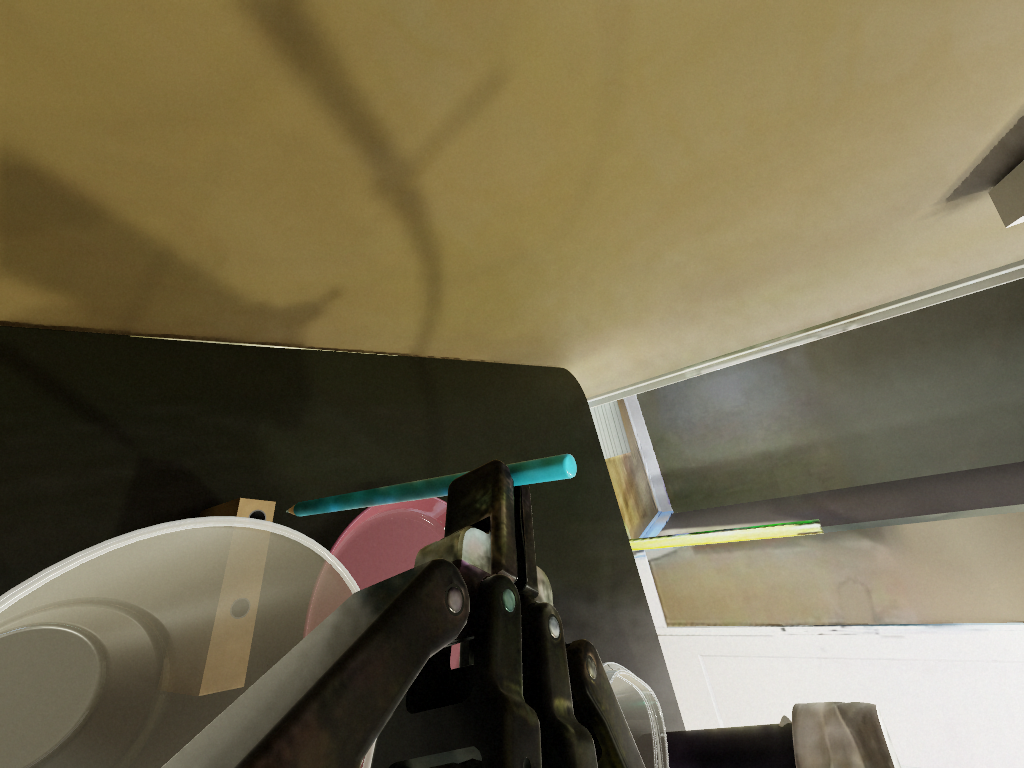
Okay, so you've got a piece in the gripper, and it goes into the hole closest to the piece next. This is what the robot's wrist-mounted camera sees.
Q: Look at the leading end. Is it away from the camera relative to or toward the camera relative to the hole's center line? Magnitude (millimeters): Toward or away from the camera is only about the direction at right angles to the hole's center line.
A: Away, 5.3 mm
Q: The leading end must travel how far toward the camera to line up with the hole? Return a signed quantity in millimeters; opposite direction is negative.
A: 5.3
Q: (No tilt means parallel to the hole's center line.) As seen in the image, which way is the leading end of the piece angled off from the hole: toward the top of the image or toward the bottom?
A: top
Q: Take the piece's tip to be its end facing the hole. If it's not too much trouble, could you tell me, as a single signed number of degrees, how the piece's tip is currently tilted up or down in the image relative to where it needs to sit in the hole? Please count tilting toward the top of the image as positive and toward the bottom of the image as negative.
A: +3.1°
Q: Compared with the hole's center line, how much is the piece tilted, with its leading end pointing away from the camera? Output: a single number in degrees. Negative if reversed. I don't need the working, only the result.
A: 4.2
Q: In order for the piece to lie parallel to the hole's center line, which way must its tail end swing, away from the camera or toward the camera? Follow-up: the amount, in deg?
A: Away, 4.2 degrees
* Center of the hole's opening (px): (257, 518)
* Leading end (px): (286, 511)
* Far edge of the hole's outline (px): (264, 516)
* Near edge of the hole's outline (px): (249, 520)
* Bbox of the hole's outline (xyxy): [249, 510, 265, 526]
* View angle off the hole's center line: 26.1 degrees
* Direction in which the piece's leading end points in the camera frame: [-0.78, 0.25, 0.57]
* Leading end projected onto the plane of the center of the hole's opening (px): (267, 516)
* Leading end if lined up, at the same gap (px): (276, 513)
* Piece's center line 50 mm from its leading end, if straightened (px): (344, 495)
